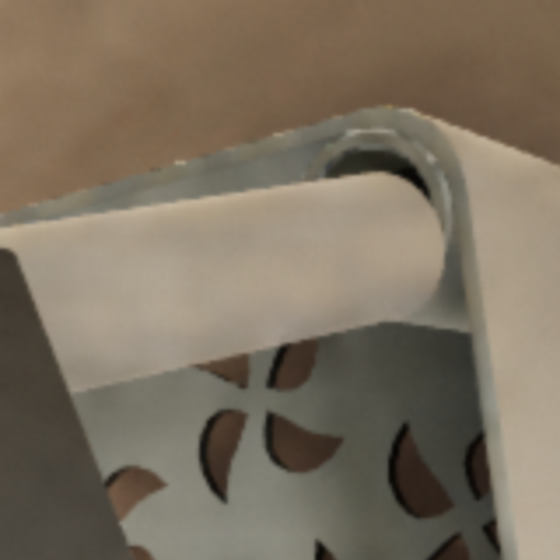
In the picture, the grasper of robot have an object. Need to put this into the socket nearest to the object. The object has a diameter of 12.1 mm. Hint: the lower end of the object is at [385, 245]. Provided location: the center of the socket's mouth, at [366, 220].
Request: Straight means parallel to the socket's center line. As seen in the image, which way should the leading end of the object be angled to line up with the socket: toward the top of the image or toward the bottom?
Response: bottom

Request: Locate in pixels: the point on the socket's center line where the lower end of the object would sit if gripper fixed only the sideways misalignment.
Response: [352, 217]

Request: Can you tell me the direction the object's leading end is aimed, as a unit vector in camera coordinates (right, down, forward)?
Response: [0.72, -0.09, 0.69]

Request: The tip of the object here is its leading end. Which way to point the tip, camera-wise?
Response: Away from the camera.

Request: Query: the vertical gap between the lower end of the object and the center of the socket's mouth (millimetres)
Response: 2.2 mm

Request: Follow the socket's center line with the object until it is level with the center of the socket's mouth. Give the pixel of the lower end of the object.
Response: [399, 248]

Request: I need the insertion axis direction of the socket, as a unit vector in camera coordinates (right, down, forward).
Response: [0.66, 0.13, 0.74]

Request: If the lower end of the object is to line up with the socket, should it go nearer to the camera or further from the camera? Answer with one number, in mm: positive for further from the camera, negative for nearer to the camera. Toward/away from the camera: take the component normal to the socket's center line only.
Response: 3.8

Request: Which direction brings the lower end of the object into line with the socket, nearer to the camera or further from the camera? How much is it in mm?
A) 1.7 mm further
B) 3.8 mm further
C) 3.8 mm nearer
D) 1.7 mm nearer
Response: B

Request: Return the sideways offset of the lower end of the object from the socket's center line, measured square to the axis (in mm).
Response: 4.1 mm
